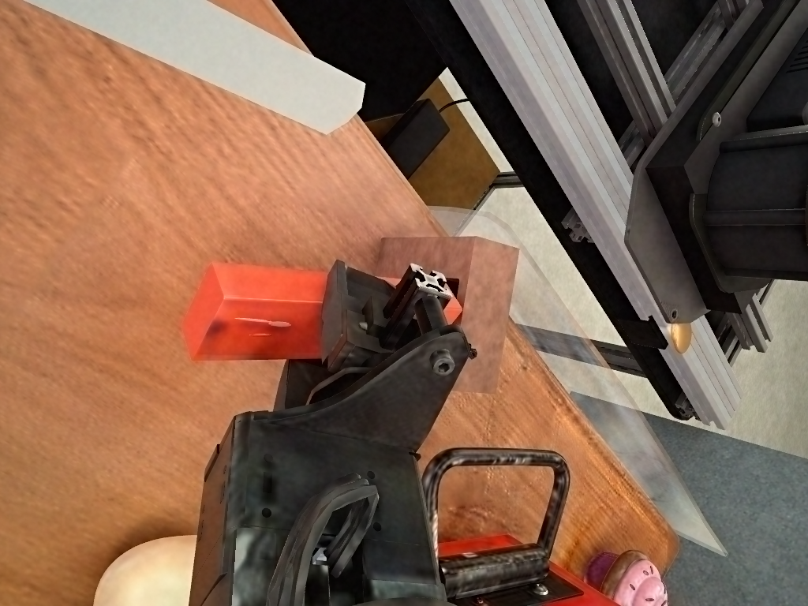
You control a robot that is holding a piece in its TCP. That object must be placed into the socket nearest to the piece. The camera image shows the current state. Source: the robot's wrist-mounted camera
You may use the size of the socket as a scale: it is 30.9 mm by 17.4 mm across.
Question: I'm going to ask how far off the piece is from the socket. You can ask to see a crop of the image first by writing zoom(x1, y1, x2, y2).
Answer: zoom(160, 90, 590, 520)
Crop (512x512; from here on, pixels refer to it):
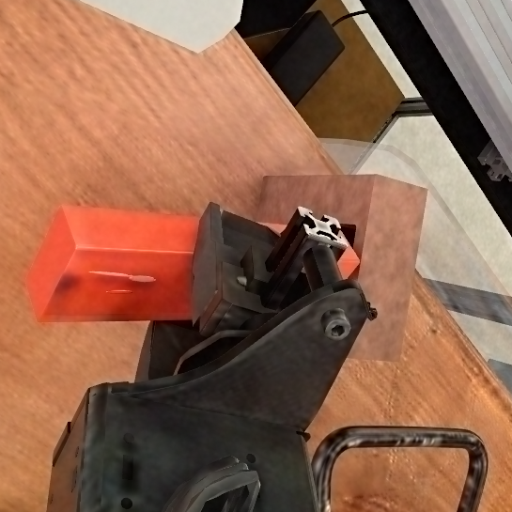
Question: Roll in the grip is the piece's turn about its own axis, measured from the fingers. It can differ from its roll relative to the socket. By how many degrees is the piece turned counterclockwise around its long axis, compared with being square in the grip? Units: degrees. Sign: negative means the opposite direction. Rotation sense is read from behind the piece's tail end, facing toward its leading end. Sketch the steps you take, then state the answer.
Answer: Across its leading end, its midline runs from (318, 258) to (339, 291)
Square in the fingers, that would run from (317, 259) to (340, 289)
So it's rolled about 6° clockwise
Final answer: -6
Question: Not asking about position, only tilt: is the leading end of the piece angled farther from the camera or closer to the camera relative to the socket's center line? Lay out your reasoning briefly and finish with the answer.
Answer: Leading end at (328, 274)
50 mm back along its center line: (200, 268)
If it were straight, that would be at (193, 251)
The difference has a component of 8.6 px closer to the camera
At about 1.71 px/mm, that's 8.6 / 1.71 = 5.0 mm
Its tail end leans asin(5.0 / 50) = 6° that way, so its leading end points farther from the camera
Final answer: Farther
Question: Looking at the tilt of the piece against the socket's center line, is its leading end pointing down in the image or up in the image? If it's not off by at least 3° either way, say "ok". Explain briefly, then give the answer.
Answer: Leading end at (328, 274)
50 mm back along its center line: (200, 268)
If it were straight, that would be at (193, 251)
The difference has a component of 15.4 px down in the image
At about 3.57 px/mm, that's 15.4 / 3.57 = 4.3 mm
Its tail end leans asin(4.3 / 50) = 5° that way, so its leading end points up in the image
Final answer: Up
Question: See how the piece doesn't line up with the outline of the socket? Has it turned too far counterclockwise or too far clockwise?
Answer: clockwise
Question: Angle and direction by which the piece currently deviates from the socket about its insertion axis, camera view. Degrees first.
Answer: 42° clockwise
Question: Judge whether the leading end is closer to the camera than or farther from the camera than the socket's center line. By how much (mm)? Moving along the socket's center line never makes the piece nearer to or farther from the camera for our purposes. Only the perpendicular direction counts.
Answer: Closer, 2.1 mm
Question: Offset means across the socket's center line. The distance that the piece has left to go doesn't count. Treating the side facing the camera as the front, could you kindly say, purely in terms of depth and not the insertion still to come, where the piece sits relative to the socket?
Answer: In front of it
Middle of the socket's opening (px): (331, 269)
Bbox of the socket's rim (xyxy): [308, 222, 356, 320]
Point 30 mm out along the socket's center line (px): (256, 256)
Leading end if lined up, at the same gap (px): (325, 268)
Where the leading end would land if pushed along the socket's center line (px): (334, 275)
